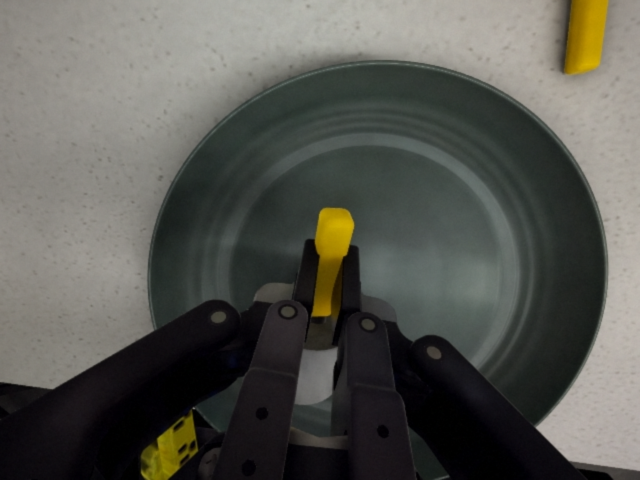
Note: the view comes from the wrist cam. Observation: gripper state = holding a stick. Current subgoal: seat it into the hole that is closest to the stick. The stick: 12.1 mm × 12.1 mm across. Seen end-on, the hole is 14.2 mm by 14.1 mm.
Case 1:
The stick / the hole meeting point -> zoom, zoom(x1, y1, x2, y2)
zoom(230, 220, 410, 400)
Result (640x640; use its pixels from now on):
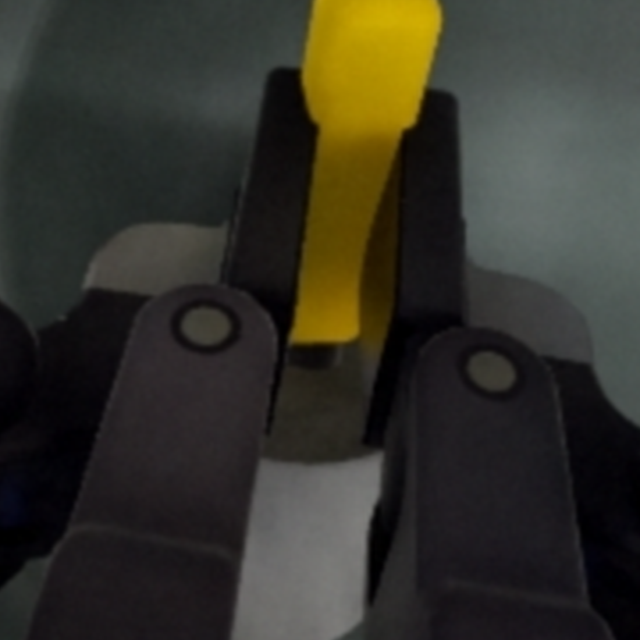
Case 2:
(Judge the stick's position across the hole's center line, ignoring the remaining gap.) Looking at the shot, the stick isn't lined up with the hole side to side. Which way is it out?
Right
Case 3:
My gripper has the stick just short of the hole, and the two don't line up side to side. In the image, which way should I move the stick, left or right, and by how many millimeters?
Left, 2.0 mm
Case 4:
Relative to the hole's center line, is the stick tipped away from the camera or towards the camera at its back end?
towards
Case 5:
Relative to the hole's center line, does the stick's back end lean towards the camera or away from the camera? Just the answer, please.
towards
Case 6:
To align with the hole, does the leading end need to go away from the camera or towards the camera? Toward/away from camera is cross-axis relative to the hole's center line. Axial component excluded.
away
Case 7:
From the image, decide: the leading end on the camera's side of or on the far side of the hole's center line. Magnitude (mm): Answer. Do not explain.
camera's side, 4.8 mm
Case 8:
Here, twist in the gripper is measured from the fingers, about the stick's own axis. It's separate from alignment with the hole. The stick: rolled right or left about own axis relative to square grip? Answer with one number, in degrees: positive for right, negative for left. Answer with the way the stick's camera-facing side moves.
14
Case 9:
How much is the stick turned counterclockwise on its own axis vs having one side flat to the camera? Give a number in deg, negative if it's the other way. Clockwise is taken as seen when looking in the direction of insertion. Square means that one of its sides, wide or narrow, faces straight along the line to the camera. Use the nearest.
18
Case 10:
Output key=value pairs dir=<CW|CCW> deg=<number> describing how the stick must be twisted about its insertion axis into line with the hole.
dir=CW deg=14
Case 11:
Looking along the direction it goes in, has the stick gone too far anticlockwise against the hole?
Yes
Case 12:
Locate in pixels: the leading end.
(311, 315)
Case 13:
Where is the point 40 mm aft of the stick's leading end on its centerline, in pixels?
(362, 75)
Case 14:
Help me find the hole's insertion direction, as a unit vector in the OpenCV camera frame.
[-0.15, 0.84, 0.52]
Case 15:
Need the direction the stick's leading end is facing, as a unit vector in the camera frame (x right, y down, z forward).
[-0.15, 0.80, 0.58]
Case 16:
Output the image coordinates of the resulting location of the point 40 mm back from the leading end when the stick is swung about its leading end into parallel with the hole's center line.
(363, 60)
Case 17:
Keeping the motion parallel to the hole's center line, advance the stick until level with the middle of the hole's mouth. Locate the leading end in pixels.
(303, 355)
